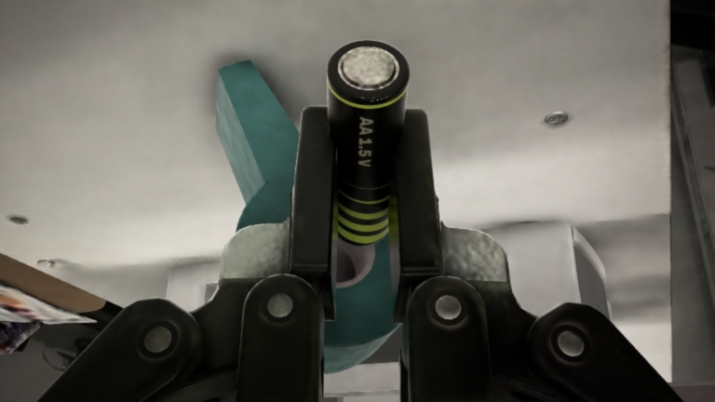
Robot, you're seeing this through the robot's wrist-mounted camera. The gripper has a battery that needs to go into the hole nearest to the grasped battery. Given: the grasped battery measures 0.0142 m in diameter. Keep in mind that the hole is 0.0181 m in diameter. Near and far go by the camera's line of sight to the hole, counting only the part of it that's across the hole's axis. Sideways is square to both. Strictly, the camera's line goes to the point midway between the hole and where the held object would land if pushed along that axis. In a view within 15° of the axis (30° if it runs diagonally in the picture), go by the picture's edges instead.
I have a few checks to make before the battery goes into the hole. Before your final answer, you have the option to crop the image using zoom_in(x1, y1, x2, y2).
zoom_in(210, 0, 550, 340)
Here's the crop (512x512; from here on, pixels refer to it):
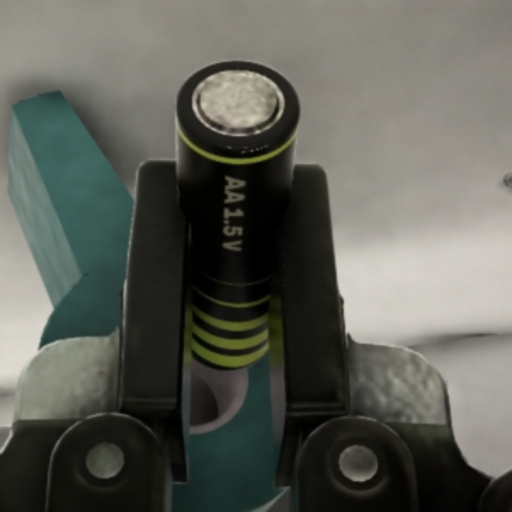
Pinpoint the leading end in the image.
(226, 337)
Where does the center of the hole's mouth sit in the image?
(187, 374)
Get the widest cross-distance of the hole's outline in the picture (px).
109 px
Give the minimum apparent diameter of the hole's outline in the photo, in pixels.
99 px
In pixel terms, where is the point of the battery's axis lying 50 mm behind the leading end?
(238, 104)
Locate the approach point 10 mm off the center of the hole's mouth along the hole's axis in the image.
(198, 350)
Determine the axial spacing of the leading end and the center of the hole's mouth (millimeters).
16.8 mm
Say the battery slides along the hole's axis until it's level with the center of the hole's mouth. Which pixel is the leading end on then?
(205, 378)
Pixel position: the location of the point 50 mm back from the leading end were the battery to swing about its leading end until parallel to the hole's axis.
(320, 154)
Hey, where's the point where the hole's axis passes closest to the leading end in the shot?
(206, 333)
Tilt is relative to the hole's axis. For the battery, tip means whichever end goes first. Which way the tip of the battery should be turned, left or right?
It should be turned to the left.
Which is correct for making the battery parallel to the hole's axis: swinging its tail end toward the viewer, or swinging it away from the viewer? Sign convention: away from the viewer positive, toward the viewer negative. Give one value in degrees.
-2.7
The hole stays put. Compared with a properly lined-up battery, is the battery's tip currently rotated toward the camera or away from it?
The tip is rotated 2.7° toward the camera.
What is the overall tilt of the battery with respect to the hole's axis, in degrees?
12.8°
